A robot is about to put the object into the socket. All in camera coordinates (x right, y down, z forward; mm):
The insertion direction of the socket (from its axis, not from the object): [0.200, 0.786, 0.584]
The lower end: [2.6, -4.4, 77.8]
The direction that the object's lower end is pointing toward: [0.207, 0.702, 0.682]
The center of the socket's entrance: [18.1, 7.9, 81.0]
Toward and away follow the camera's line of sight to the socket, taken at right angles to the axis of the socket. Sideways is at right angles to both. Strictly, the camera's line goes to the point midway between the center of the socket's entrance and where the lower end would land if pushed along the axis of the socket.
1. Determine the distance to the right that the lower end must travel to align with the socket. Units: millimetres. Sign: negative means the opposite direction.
12.9
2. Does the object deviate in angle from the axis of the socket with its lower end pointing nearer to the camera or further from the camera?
Further
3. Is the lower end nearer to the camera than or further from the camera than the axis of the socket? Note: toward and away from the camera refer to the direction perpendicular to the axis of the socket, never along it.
Further
